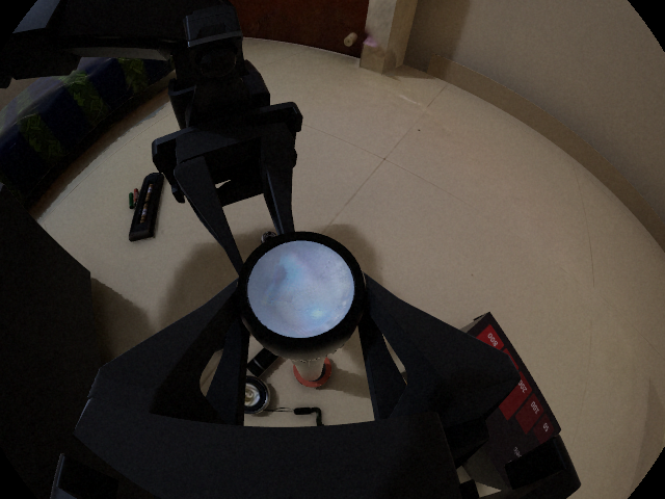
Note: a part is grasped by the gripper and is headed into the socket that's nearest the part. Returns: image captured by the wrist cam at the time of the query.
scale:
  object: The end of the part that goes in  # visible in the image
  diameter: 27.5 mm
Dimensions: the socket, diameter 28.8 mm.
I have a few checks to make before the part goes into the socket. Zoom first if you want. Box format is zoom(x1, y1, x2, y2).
zoom(260, 310, 370, 420)
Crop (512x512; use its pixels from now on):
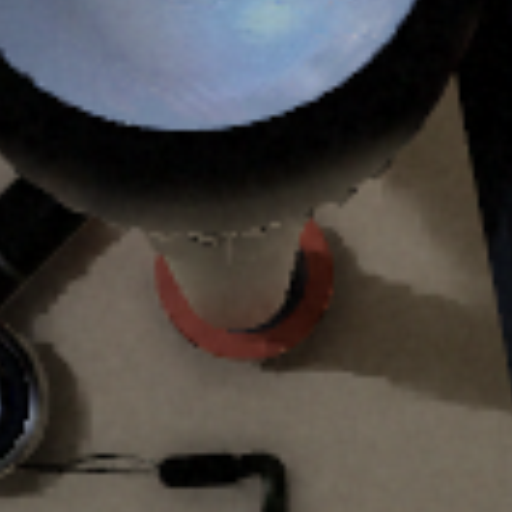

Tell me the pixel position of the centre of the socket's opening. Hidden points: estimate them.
(244,272)

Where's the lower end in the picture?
(235,279)

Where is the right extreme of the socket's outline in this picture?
(299,274)

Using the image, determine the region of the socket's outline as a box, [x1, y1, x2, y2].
[189, 219, 299, 325]

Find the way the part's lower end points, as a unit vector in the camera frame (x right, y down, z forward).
[-0.06, 0.54, 0.84]

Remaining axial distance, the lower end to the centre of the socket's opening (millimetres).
Can't tell exactly from nearly end-on: probably 0 to 7 mm. A look from the side would help.

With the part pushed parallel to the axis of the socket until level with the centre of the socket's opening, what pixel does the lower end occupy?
(235,280)

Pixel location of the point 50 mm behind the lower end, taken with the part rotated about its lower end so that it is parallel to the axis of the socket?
(237,258)

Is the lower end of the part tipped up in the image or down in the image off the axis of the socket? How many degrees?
down, 1.1°

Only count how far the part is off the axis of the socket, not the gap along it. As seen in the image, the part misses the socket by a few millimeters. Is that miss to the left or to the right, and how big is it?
To the left, 2.4 mm

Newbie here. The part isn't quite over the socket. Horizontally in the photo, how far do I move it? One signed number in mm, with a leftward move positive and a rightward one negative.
-2.4 mm

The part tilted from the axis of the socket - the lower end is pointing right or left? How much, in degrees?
right, 1.3°
